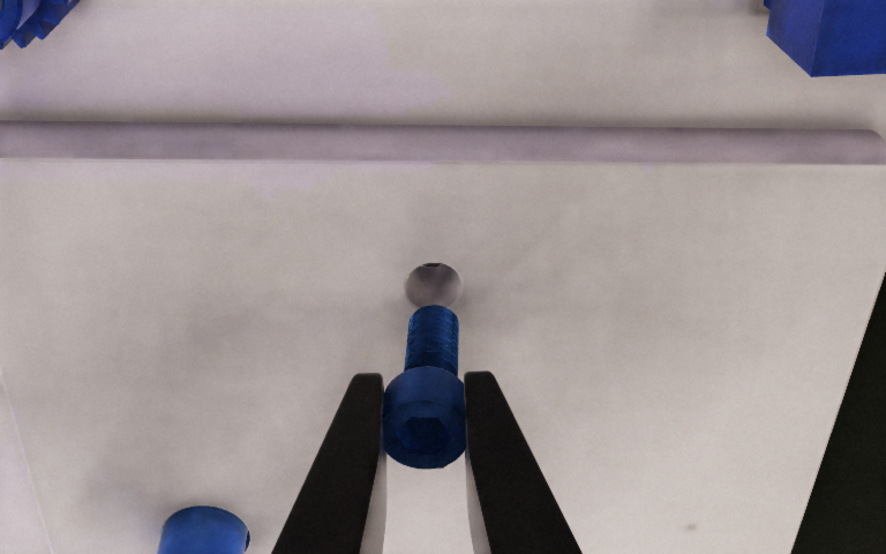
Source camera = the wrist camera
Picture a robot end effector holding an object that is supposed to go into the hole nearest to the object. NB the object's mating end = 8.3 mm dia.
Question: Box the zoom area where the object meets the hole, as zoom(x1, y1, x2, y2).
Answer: zoom(290, 260, 570, 540)
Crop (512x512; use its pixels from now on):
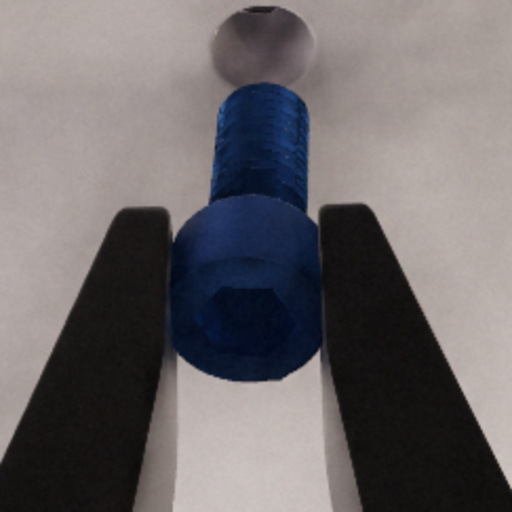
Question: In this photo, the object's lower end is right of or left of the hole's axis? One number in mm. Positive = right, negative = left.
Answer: -0.3
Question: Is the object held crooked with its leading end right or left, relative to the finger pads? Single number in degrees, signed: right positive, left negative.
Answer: 3
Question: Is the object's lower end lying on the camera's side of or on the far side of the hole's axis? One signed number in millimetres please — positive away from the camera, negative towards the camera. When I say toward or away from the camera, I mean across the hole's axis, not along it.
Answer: 4.3
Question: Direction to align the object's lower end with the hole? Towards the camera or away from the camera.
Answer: towards
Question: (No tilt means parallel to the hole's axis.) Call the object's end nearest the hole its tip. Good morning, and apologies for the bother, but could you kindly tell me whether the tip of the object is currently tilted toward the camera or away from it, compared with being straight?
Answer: Away
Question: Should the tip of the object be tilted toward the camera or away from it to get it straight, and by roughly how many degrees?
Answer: Toward the camera, 2°
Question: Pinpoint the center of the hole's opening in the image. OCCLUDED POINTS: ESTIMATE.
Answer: (263, 50)
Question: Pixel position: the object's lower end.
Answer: (263, 117)
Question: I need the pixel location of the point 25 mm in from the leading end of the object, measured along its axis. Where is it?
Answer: (248, 298)
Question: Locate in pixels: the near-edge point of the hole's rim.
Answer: (260, 7)
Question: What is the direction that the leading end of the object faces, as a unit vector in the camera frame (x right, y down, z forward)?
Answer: [0.04, -0.51, 0.86]
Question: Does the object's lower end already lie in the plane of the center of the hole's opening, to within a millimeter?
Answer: no
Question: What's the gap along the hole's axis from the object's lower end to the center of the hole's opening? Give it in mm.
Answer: 4.4 mm
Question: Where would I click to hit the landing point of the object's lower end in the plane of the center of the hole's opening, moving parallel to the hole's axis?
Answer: (262, 90)
